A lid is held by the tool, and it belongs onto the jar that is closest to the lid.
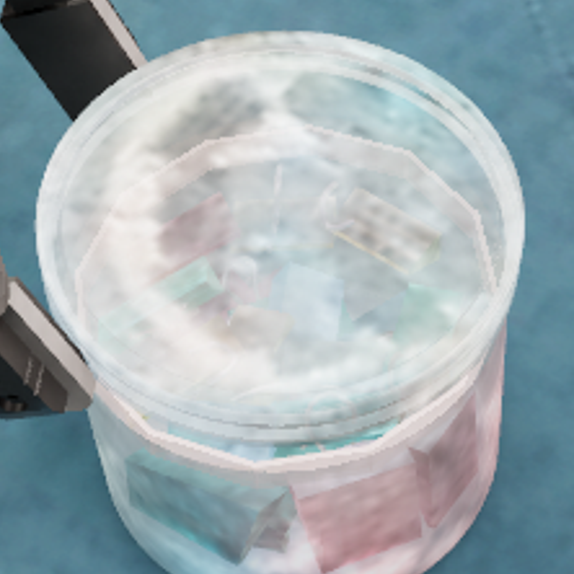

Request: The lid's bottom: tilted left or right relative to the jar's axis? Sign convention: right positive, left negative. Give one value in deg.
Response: -3
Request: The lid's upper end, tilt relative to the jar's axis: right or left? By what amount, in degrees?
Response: Right, 3°
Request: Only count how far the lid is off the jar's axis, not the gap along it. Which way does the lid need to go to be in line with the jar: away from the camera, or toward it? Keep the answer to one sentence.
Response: It needs to go toward the camera.
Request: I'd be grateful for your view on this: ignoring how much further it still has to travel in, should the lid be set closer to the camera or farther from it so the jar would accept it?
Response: closer
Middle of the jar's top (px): [284, 285]
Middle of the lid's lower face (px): [279, 244]
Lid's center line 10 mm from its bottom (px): [278, 215]
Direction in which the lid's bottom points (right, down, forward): [0.04, 0.53, 0.85]
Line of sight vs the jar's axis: 38°
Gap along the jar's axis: 12.5 mm
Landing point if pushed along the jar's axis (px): [282, 280]
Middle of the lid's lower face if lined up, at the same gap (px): [280, 250]
